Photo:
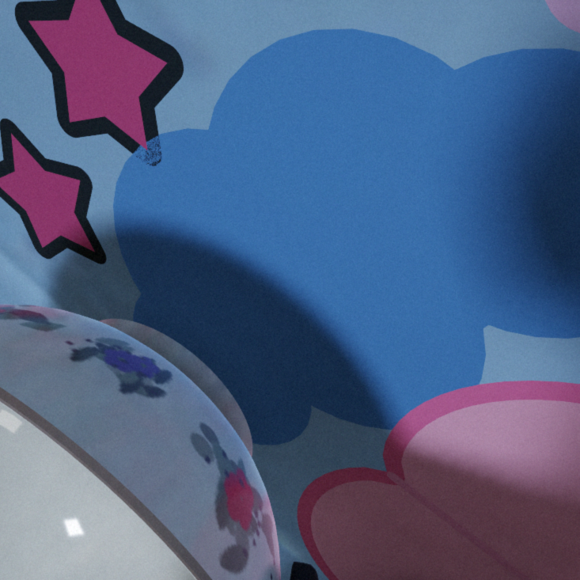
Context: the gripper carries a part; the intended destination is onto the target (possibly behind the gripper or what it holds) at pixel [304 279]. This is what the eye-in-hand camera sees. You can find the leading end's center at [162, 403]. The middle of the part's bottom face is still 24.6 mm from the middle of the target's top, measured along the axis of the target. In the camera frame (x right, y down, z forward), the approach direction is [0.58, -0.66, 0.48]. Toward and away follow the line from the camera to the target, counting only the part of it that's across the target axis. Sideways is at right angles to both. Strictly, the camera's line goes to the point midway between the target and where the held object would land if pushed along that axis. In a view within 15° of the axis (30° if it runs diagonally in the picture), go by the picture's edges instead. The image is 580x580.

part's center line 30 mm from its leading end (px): [59, 519]
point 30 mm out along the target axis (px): [210, 390]
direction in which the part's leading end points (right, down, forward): [0.57, -0.65, 0.49]
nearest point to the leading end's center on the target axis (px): [228, 368]
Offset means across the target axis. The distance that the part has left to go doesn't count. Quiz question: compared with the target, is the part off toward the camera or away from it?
Away from it
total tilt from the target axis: 1°
